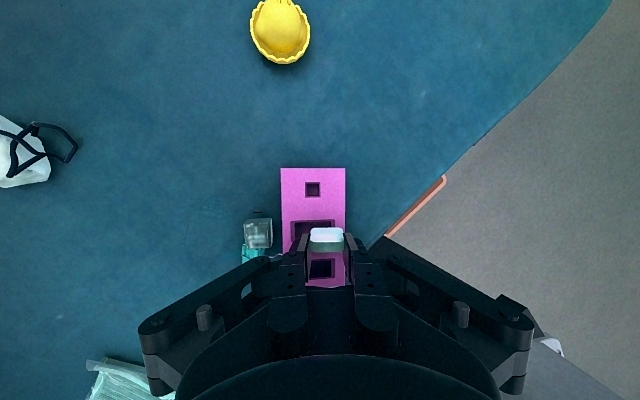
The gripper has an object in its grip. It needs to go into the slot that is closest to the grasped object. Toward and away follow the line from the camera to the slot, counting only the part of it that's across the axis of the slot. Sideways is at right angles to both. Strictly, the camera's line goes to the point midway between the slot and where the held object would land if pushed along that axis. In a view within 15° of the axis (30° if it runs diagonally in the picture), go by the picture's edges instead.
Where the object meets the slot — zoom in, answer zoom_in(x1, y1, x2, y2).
zoom_in(270, 170, 390, 290)
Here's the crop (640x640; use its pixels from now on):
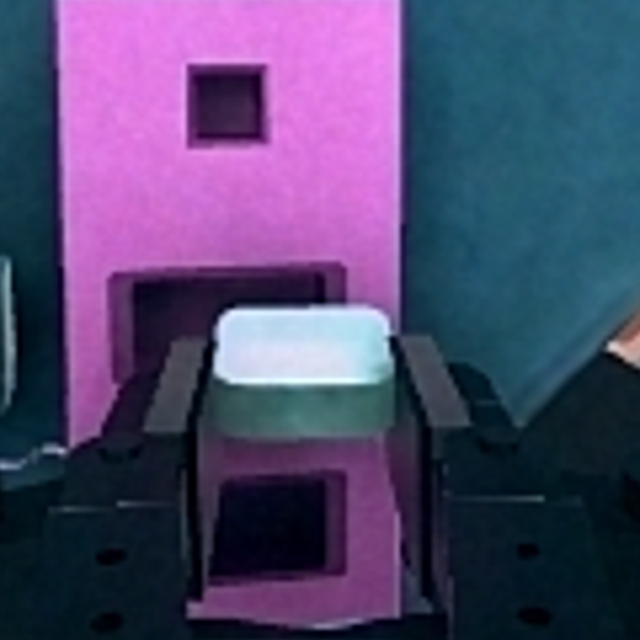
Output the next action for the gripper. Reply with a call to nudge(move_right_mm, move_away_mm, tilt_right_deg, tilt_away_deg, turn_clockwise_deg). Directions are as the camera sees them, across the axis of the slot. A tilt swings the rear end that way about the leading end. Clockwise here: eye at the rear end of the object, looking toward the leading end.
nudge(-9.3, -5.4, 15, -8, 2)
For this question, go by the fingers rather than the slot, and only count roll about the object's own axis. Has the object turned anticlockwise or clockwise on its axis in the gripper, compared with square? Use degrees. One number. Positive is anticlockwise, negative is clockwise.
0
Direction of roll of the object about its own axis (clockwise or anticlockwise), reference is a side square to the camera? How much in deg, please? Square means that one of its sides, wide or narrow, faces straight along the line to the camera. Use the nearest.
0 degrees
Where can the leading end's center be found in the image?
[302, 334]
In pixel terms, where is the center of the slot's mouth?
[230, 322]
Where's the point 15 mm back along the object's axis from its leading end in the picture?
[303, 384]
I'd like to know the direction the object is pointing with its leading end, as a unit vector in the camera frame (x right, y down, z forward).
[0.03, -0.33, 0.94]
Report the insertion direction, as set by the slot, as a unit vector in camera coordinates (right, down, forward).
[-0.14, -0.09, 0.99]
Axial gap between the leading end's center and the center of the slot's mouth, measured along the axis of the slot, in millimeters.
Can't tell exactly from this far: about 0 to 18 mm. A closer look would settle it.
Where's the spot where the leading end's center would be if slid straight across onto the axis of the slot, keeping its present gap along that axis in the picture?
[235, 334]
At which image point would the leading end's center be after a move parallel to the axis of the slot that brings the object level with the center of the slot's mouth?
[294, 322]
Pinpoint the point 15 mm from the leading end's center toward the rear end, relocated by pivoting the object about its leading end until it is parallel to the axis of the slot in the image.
[320, 360]
